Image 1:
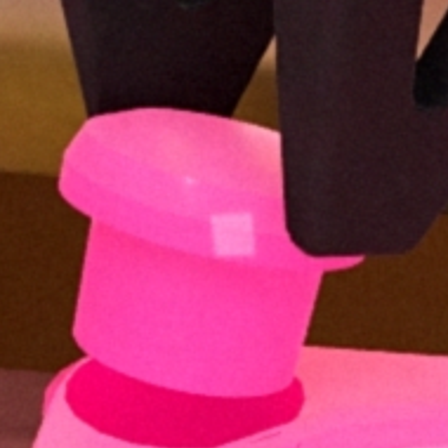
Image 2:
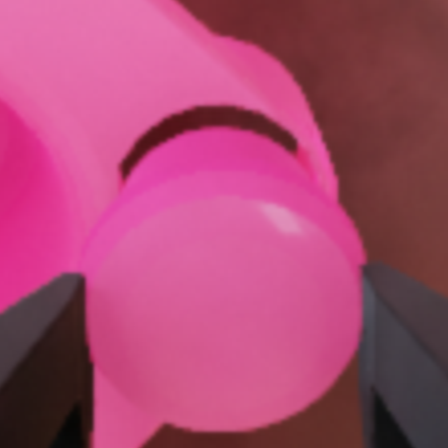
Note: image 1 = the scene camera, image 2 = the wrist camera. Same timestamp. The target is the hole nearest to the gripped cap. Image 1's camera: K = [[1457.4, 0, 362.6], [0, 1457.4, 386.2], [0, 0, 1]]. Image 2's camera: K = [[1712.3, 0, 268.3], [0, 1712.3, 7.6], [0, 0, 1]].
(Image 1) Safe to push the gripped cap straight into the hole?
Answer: Not yet. Tilt the gripped cap's back end 10 degrees left and 7 degrees toward the camera, pivoting on its leading end. Then guide it straight in.
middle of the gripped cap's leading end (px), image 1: (185, 351)
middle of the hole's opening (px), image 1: (186, 392)
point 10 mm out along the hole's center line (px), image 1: (188, 301)
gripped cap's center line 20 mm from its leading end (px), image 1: (228, 155)
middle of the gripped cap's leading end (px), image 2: (218, 218)
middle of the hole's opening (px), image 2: (215, 207)
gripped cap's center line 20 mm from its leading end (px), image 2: (224, 318)
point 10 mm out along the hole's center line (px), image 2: (218, 234)
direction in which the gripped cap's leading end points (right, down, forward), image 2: [-0.06, -0.38, 0.92]
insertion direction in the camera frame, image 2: [-0.07, -0.17, 0.98]
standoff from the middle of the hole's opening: 4.6 mm
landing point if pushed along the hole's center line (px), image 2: (216, 206)
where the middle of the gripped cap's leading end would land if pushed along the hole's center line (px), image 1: (184, 392)
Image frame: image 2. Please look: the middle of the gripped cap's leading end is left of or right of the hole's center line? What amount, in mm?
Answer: right, 0.2 mm
